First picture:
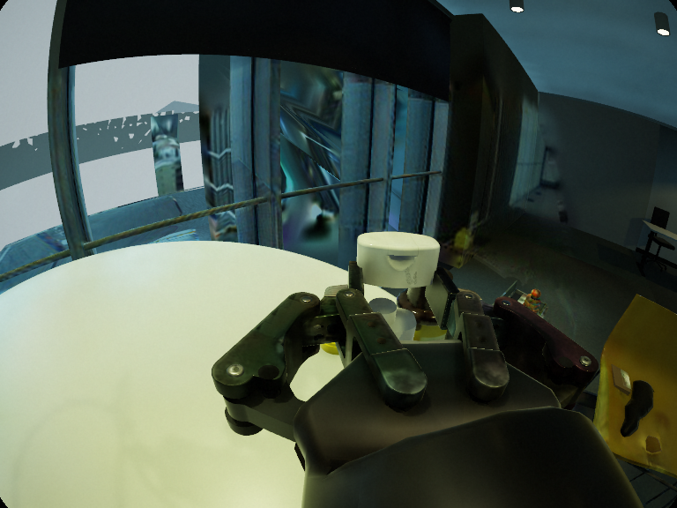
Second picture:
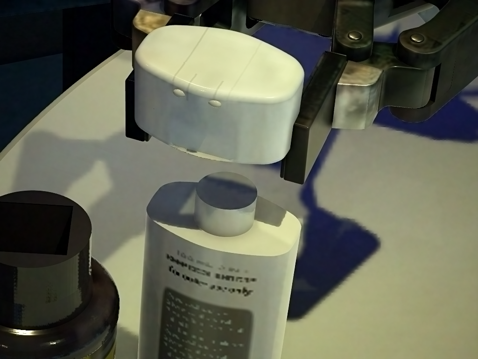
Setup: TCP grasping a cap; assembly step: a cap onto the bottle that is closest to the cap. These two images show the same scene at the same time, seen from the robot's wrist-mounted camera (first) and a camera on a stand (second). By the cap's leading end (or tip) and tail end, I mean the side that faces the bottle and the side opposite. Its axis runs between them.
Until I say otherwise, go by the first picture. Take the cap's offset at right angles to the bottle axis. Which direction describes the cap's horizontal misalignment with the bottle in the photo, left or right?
Right
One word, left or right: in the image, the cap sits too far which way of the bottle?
right
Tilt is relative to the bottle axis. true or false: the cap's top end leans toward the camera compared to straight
false
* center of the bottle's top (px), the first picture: [382, 305]
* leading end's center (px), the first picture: [395, 276]
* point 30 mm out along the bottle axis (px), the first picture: [386, 262]
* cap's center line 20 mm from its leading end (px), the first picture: [398, 244]
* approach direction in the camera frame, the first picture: [-0.01, 0.91, 0.41]
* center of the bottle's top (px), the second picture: [226, 190]
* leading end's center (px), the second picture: [215, 125]
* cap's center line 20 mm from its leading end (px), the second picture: [218, 68]
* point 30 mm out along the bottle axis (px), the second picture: [235, 106]
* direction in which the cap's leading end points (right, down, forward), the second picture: [-0.06, 0.75, 0.66]
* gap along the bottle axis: 21 mm
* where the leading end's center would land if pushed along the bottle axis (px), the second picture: [210, 183]
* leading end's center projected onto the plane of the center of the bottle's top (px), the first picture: [391, 306]
